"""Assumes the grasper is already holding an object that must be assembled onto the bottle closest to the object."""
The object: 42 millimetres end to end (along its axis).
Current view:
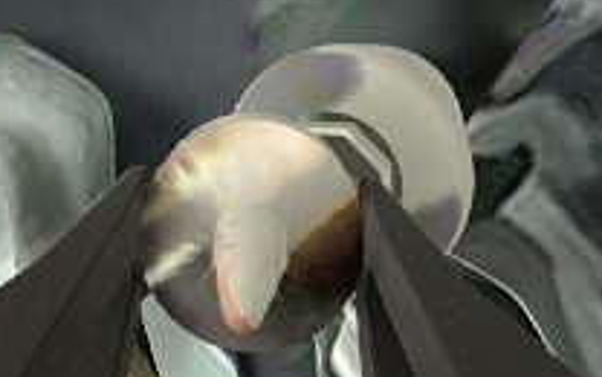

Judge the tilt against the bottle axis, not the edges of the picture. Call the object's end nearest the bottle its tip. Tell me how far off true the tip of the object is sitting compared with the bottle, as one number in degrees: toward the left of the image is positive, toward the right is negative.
15°
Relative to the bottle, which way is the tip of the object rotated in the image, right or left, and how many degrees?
Left, 15 degrees
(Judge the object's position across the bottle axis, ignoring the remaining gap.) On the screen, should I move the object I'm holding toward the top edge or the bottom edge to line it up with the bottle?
bottom
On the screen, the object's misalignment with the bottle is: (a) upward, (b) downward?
(a) upward
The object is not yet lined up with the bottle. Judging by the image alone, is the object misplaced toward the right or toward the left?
Toward the left
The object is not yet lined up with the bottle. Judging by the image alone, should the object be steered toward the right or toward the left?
Toward the right
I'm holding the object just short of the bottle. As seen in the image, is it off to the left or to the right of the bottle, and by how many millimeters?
To the left, 7 mm
